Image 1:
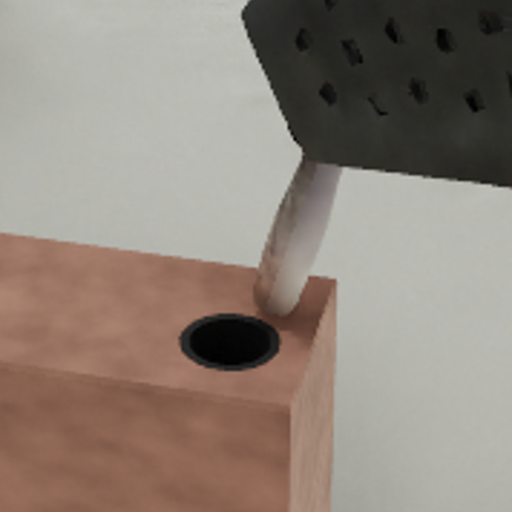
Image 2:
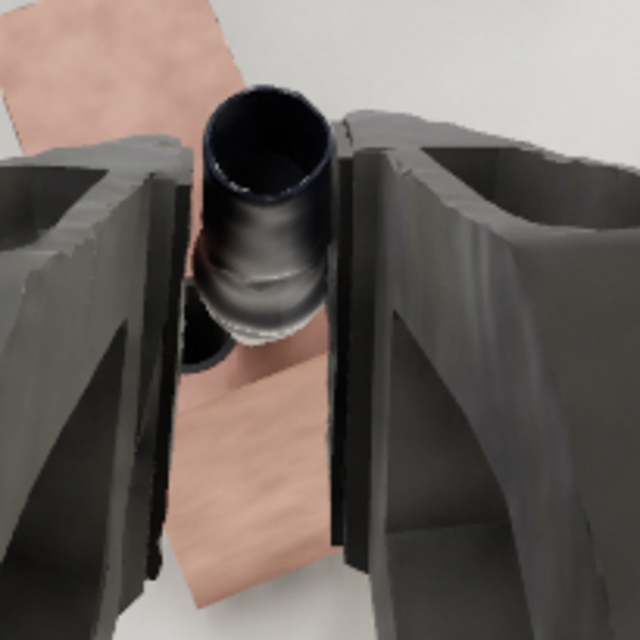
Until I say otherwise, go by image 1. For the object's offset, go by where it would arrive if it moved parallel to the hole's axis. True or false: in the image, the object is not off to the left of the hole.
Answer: True
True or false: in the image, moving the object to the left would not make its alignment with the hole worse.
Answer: True
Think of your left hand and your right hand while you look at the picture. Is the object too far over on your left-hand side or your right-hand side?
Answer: It's too far over on the right-hand side.
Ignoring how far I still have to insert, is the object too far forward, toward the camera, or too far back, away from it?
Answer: It's too far back.
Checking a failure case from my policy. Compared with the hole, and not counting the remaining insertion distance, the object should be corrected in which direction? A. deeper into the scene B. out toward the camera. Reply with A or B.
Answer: B
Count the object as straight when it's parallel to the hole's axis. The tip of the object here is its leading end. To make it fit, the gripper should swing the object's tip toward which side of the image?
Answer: Right
